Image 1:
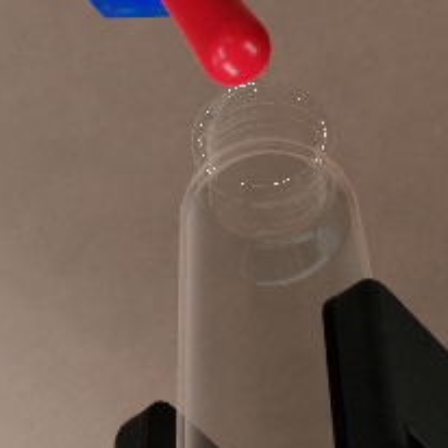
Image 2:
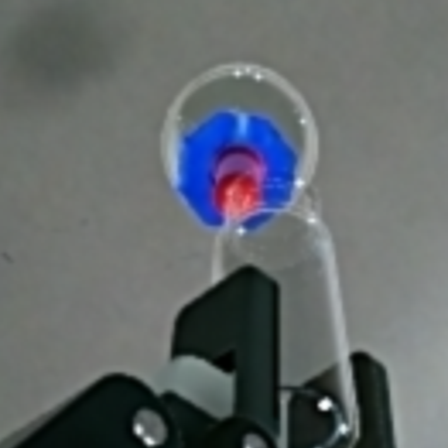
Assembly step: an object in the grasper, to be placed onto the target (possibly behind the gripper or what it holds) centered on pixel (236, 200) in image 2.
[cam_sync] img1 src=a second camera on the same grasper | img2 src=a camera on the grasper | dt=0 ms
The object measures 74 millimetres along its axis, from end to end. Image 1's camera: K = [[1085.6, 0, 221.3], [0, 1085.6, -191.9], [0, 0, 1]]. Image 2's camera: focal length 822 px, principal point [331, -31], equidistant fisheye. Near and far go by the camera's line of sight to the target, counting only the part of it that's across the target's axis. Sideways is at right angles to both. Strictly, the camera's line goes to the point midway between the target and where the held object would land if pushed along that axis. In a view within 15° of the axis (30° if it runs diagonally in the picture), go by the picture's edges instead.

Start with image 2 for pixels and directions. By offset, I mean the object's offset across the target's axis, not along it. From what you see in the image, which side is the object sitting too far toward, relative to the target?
The right
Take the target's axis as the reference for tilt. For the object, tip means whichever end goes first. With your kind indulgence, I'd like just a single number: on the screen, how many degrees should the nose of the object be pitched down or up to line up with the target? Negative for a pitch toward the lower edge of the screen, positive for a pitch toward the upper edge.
-21°
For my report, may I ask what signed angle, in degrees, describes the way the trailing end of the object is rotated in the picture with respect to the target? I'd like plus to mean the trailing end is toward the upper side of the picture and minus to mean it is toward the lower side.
-21°
